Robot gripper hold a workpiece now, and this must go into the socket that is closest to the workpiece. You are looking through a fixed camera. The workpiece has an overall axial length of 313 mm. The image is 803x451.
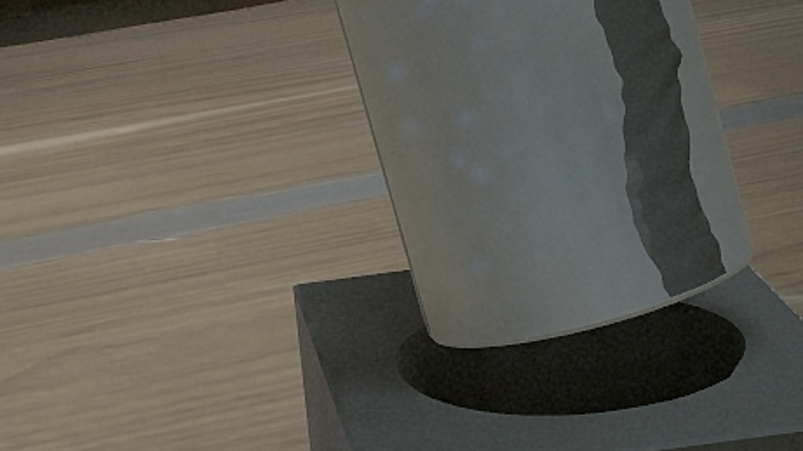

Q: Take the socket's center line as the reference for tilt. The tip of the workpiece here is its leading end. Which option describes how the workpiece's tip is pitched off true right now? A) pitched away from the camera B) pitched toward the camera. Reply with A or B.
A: B

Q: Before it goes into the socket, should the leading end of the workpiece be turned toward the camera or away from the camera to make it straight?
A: away

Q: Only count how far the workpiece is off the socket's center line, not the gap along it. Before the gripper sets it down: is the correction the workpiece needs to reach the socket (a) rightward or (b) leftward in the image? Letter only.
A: b

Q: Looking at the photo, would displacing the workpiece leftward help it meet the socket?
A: Yes

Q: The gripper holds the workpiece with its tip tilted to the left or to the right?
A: The tip is tilted to the right.
